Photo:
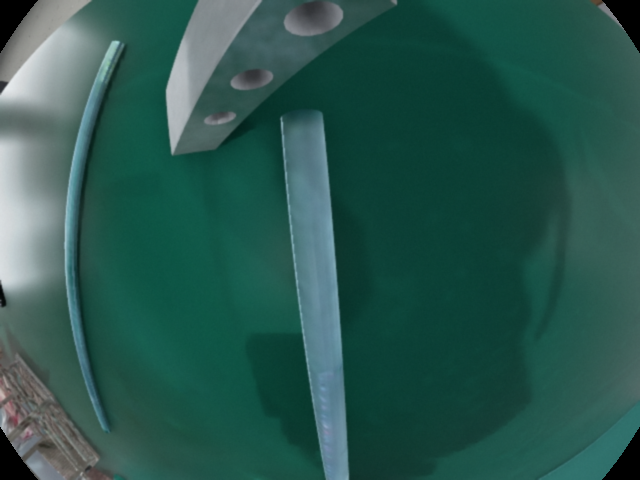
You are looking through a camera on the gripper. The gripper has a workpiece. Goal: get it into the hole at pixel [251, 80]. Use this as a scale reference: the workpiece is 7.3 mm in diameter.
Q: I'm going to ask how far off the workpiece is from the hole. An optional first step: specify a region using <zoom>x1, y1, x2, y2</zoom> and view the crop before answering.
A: <zoom>150, 30, 420, 300</zoom>
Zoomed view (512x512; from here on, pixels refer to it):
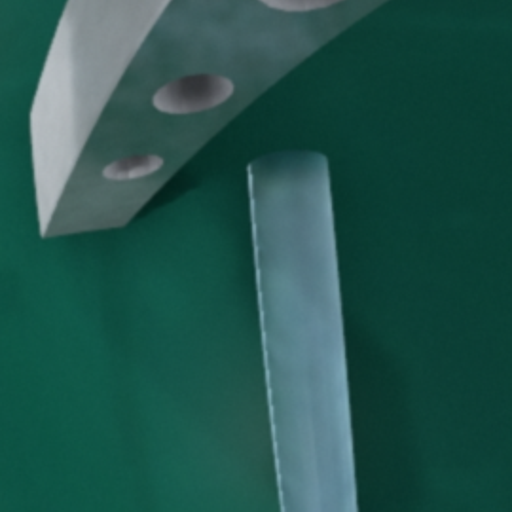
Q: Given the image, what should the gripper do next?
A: Swing the workpiece's back end 6° to the right, pivoting on its leading end. Shift the workpiece 7.6 mm to the left. Then guide it straight in.
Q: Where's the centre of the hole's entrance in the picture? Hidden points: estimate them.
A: (193, 95)
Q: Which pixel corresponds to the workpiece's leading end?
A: (287, 163)
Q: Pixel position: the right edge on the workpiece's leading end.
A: (327, 161)
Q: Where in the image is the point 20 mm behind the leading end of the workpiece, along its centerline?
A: (306, 375)
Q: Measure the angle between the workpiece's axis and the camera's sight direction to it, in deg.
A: 71°
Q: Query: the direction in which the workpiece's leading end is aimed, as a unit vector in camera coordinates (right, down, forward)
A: [-0.09, -0.98, -0.15]
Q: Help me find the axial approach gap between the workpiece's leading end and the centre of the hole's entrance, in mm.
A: 9.5 mm
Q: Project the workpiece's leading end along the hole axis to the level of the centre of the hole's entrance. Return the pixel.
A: (269, 78)
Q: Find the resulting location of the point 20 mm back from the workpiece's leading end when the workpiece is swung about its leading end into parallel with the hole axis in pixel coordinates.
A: (330, 371)
